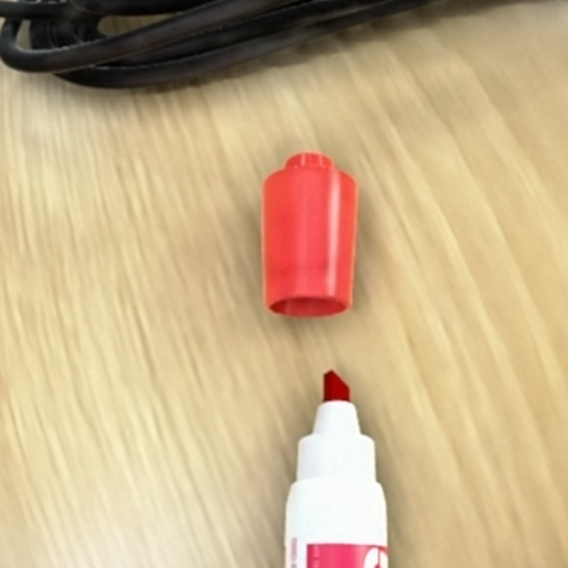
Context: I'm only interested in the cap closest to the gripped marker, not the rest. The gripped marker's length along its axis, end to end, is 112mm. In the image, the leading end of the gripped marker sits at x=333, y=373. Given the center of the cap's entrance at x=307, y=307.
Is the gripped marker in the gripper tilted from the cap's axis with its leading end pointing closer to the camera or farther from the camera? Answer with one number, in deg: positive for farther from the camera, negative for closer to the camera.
16

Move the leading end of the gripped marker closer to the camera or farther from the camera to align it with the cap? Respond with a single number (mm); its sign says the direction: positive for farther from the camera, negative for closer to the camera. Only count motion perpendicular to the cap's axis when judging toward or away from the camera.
-4.4

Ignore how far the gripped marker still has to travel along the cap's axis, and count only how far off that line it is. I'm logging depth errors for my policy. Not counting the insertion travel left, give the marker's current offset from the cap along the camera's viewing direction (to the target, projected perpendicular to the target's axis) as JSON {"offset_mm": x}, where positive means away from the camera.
{"offset_mm": 4.4}
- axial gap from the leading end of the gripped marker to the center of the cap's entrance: 11.0 mm
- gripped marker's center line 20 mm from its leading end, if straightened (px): x=333, y=485
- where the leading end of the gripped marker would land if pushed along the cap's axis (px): x=333, y=313
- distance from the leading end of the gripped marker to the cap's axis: 6.3 mm
